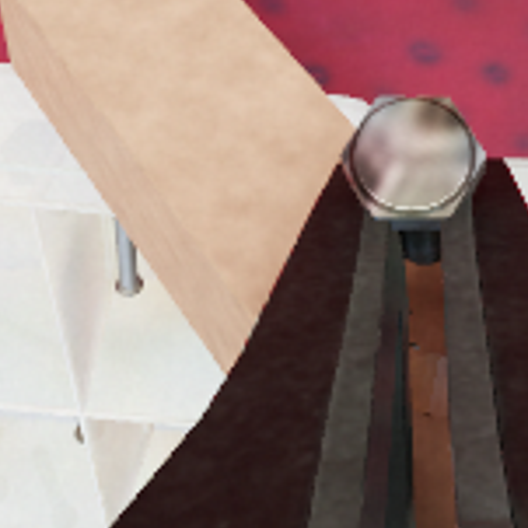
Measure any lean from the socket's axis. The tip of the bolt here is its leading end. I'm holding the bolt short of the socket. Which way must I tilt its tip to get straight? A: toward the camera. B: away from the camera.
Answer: A
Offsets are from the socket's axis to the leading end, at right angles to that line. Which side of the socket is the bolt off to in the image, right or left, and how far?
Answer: Left, 3.2 mm
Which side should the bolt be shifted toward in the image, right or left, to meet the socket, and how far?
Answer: Right, 3.2 mm
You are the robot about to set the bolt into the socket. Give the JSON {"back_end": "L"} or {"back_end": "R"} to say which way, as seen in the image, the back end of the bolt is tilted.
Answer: {"back_end": "L"}
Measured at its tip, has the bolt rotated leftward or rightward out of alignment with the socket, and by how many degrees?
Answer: Rightward, 5°
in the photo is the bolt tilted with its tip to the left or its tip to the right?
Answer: right
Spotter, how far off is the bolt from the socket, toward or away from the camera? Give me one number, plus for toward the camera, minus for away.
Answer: -5.5 mm
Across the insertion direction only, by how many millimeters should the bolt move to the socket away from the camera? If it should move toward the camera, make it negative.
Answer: -5.5 mm
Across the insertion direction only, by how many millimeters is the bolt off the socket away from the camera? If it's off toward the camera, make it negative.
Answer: +5.5 mm
